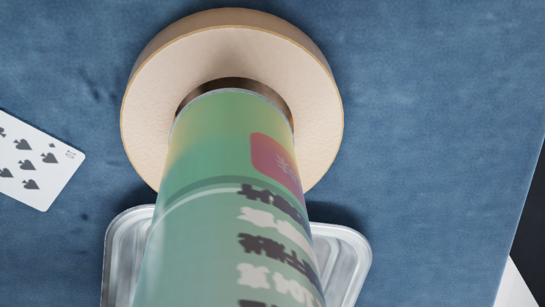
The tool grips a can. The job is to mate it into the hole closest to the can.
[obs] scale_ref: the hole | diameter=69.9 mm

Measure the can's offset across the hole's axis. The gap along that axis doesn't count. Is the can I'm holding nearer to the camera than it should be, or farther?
It's nearer than it should be.

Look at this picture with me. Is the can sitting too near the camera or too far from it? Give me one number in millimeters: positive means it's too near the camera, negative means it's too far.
+1.2 mm

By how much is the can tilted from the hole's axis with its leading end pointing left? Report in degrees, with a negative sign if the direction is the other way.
-1

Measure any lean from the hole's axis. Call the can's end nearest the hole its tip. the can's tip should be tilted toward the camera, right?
yes

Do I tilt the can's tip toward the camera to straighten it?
Yes.

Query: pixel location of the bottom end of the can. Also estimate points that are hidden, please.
(231,146)

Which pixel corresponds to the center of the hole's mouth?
(233,131)

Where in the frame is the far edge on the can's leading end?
(233,199)

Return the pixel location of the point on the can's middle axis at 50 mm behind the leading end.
(231,192)

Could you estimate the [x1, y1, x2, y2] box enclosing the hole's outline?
[172, 77, 293, 180]

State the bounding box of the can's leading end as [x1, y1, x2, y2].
[168, 87, 293, 199]

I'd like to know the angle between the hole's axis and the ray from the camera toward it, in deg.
32°

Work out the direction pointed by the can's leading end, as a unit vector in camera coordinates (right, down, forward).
[-0.06, -0.45, 0.89]

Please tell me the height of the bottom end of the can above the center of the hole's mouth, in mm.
17.3 mm
